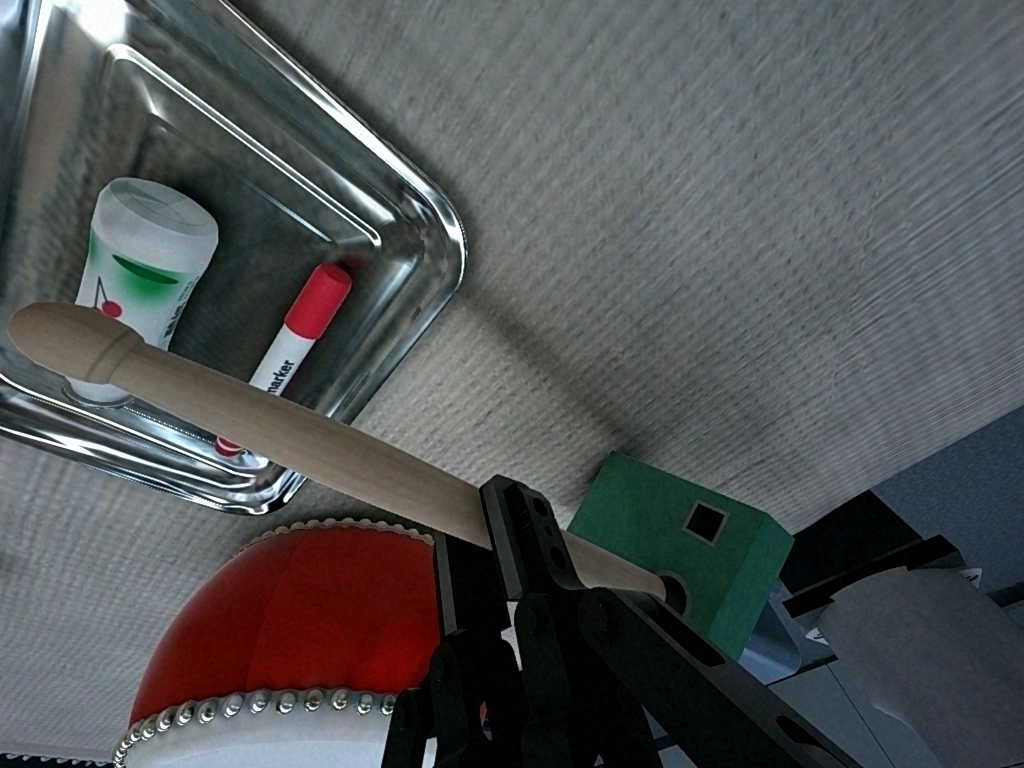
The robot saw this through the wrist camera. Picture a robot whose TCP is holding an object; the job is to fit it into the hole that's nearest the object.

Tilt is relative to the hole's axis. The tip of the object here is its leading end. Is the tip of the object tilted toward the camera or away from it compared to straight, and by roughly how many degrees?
Away from the camera, 5°

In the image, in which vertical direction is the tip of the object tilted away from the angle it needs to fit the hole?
Up

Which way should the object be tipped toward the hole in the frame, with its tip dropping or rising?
dropping

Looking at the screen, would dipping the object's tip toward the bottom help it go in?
Yes

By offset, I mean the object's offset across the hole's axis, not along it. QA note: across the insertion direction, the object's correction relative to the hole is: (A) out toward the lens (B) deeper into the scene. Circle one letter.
A

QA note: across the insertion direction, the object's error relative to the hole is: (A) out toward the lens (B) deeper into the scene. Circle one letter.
B

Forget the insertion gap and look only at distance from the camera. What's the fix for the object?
Move it toward the camera.
